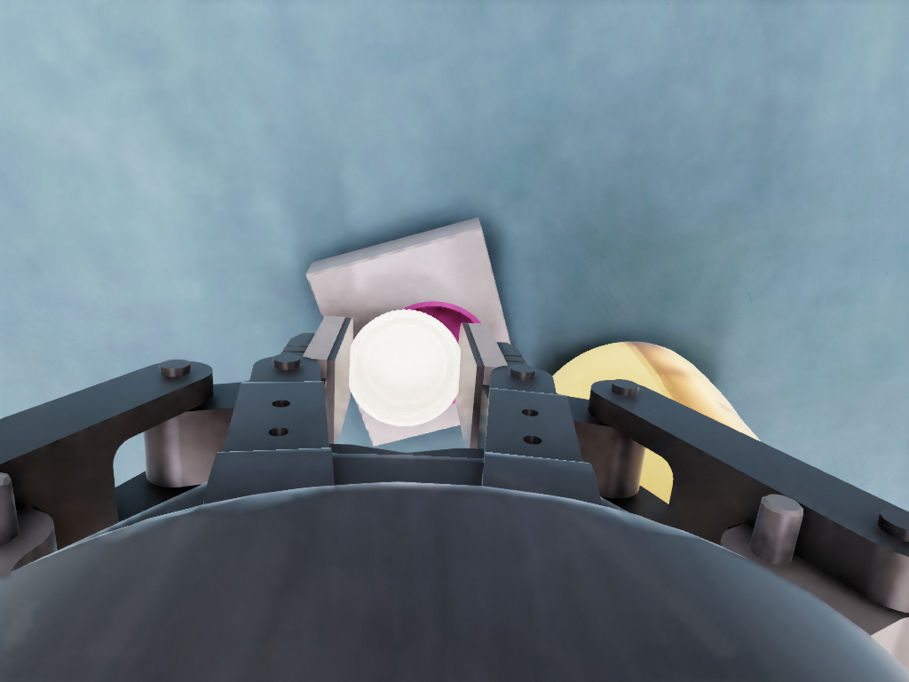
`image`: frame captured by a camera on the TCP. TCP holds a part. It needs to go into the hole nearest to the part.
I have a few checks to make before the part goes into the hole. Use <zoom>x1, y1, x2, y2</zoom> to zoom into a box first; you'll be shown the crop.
<zoom>290, 130, 610, 450</zoom>
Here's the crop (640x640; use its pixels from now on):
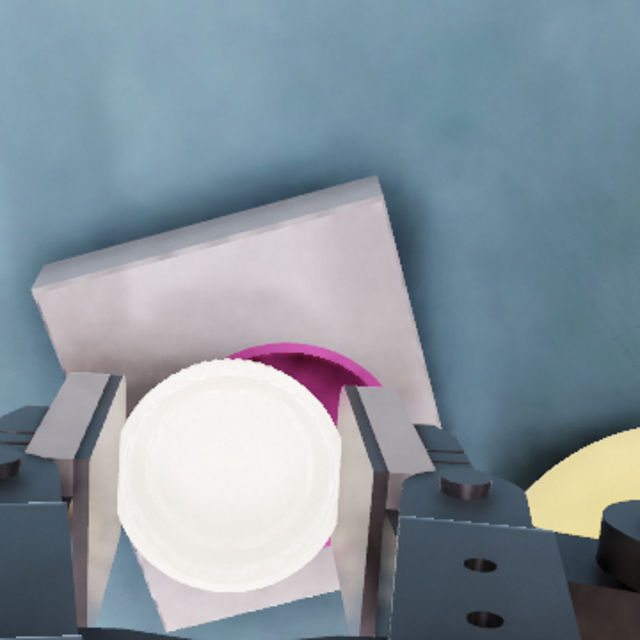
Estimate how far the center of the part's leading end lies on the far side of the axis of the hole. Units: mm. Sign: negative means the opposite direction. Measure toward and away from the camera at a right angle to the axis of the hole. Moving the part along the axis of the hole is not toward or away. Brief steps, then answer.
Leading end at (230, 464), hole at (286, 452)
Gap along the axis ≈ 7.2 mm
Pushed straight in, it lands at (231, 441)
Its miss has a component of 10.7 px to the near side
Scale that way ≈ 6.32 px/mm
Offset = 10.7 / 6.32 = 1.7 mm
=> -1.7
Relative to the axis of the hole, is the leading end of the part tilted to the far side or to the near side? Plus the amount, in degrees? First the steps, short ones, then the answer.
If it were straight, the part would be seen about 28° from end-on
It's seen about 9° from end-on
Its tail end leans 28 - 9 = 19° to the near side, so its leading end points to the far side
=> Far side, 19°
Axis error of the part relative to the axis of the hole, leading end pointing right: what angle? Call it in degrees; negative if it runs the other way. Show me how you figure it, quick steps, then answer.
Leading end at (230, 464)
10 mm back along its center line: (230, 477)
If it were straight, that would be at (228, 501)
The difference has a component of 2.1 px right
At about 7.86 px/mm, that's 2.1 / 7.86 = 0.3 mm
Its tail end leans asin(0.3 / 10) = 2° that way, so its leading end points left
=> -2
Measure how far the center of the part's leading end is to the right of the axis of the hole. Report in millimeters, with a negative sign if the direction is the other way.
-7.7
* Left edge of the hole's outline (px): (177, 451)
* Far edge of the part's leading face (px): (229, 569)
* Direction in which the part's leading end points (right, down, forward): [-0.08, -0.12, 0.99]
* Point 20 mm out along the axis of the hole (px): (288, 524)
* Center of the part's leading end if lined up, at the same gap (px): (286, 476)
